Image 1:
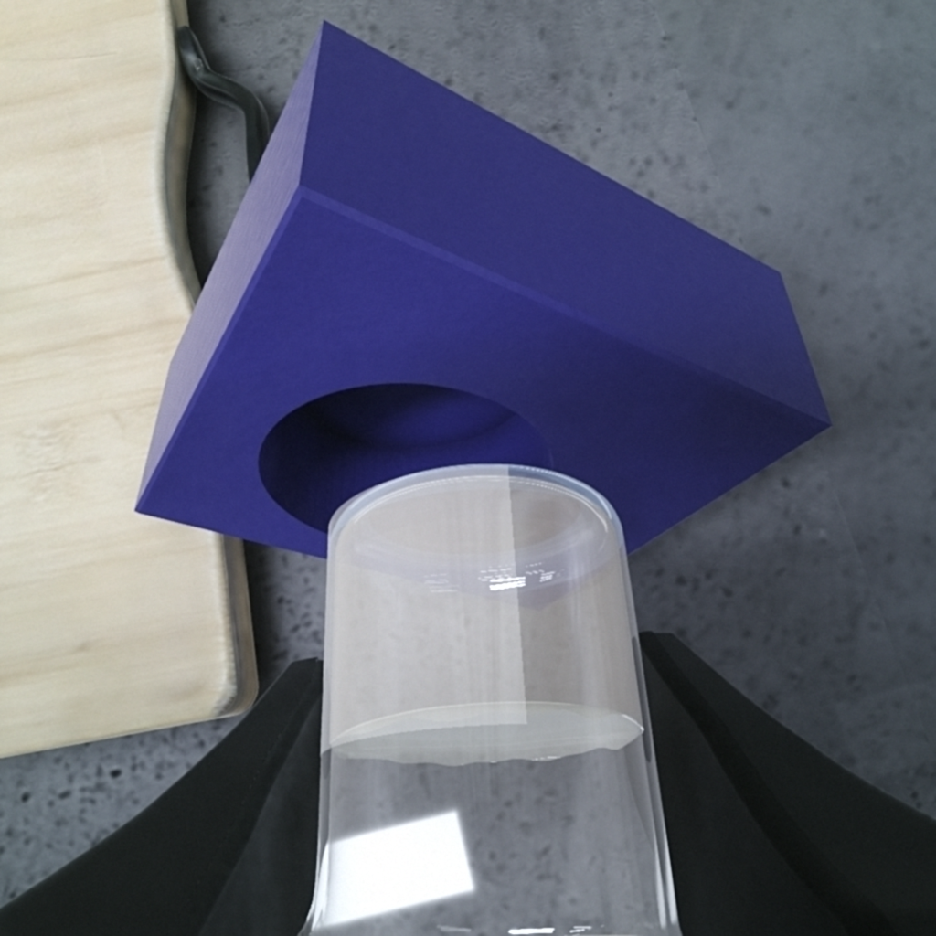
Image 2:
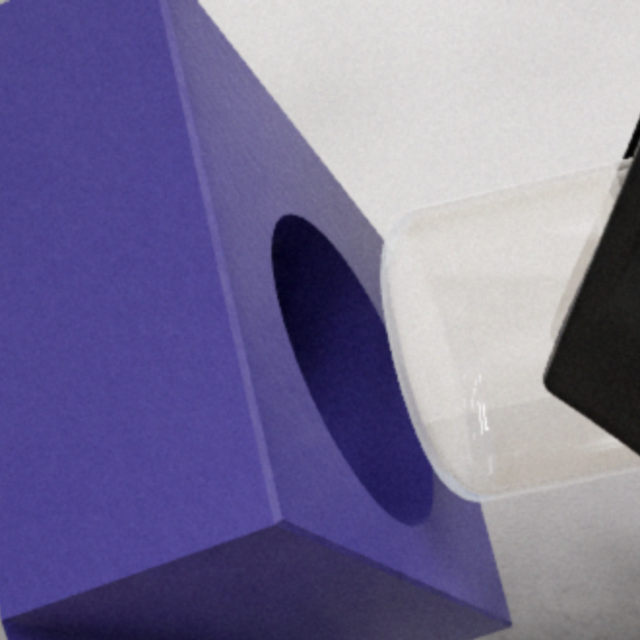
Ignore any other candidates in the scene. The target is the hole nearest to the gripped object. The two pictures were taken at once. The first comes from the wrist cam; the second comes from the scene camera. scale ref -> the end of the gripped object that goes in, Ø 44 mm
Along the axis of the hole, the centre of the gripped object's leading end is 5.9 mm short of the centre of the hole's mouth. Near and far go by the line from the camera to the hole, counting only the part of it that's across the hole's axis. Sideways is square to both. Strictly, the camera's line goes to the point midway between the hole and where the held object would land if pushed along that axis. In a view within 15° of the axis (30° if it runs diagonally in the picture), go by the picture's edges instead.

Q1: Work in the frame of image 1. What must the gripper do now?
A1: Swing the gripped object's tail end 7° nearer to the camera, pivoting on its leading end. Shift the gripped object 10.4 mm to the left and 1.8 mm nearer to the camera. Then guide it straight in.
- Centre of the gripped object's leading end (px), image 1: (474, 515)
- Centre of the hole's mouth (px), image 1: (407, 477)
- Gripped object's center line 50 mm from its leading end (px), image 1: (494, 879)
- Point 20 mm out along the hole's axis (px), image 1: (404, 595)
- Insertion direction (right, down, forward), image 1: [-0.02, -0.83, 0.56]
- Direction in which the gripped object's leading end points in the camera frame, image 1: [-0.04, -0.89, 0.45]
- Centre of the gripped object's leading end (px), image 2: (421, 369)
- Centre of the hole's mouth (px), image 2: (363, 377)
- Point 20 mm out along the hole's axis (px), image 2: (492, 329)
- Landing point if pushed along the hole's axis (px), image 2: (387, 381)
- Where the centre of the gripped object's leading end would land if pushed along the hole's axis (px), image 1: (473, 483)

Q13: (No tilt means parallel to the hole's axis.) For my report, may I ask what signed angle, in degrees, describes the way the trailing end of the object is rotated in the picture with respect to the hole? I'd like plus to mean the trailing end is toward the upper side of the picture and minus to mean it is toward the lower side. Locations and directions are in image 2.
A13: -7°

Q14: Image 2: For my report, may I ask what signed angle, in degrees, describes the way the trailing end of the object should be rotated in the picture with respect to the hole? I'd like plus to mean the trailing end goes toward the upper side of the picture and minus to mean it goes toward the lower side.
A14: +7°
